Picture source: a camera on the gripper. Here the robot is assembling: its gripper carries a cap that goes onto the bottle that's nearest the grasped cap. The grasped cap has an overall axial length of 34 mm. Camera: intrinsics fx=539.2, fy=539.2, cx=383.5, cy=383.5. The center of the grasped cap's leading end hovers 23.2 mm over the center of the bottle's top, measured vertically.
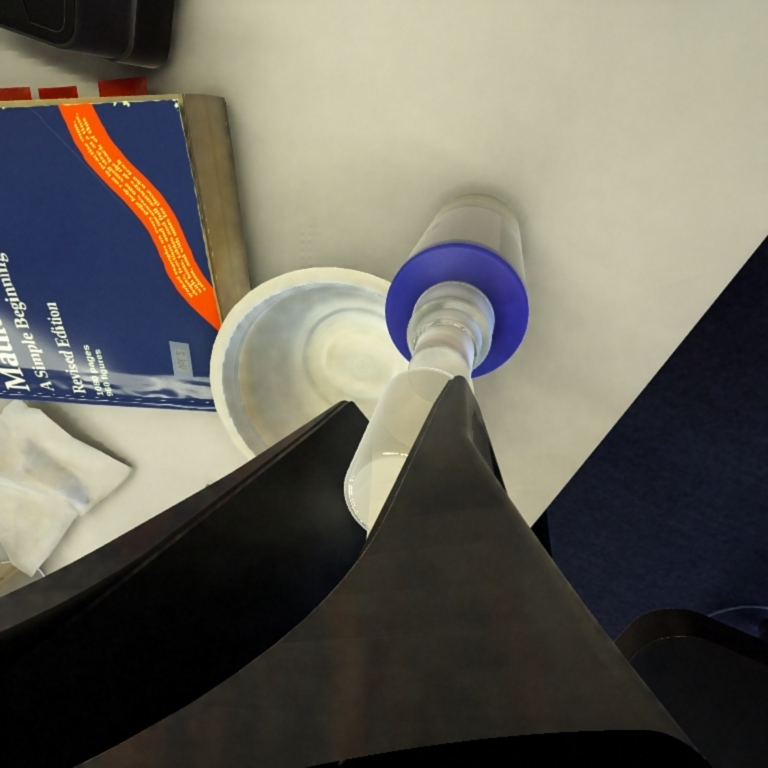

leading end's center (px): (426, 410)
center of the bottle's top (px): (438, 376)
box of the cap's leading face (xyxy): [379, 366, 474, 450]
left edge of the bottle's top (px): (407, 368)
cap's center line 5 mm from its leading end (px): (423, 421)
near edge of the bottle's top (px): (445, 347)
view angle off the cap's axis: 30°
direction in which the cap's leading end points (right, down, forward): [0.21, -0.43, 0.88]
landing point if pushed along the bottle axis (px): (437, 369)
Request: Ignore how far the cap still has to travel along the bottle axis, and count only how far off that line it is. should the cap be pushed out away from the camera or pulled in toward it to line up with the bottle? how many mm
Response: pushed out away from the camera, 2 mm
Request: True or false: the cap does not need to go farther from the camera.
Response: False
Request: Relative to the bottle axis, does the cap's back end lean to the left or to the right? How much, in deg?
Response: left, 1°
